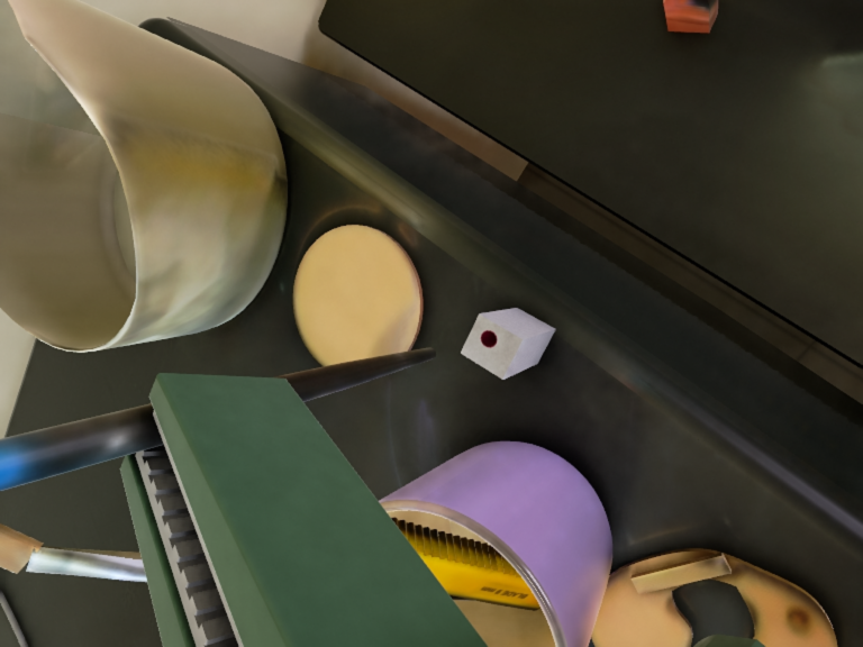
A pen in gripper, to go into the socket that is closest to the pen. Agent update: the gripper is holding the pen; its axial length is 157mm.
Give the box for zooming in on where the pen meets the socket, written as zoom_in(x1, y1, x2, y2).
zoom_in(370, 270, 510, 410)
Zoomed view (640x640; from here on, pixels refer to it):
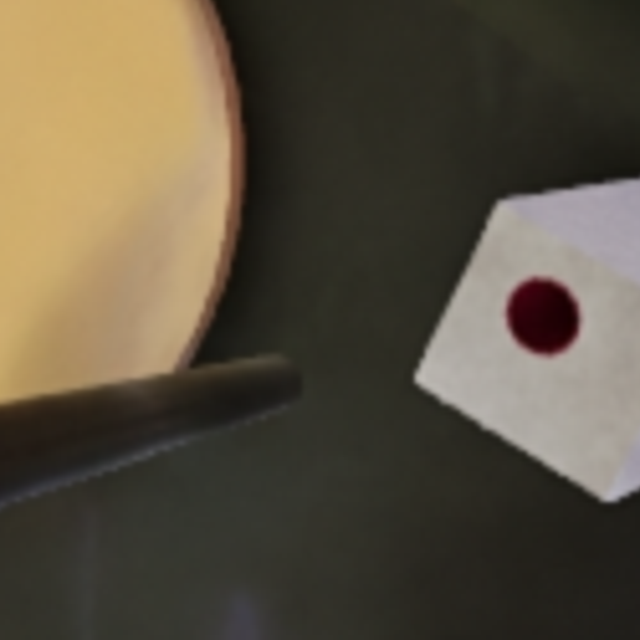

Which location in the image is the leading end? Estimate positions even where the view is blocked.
(284, 380)

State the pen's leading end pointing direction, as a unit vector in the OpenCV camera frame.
[0.47, -0.07, 0.88]

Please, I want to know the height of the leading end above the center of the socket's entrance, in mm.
33.6

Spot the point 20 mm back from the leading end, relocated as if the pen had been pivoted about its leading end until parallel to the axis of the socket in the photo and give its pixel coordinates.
(138, 418)

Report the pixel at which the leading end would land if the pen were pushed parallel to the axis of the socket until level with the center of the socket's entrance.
(473, 329)

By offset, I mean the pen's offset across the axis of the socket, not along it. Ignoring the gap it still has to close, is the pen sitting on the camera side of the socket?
No

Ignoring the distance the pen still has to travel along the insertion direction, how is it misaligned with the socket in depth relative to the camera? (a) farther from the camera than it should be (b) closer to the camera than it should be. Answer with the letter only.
a

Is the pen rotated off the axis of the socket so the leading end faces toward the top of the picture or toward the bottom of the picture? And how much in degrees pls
0°
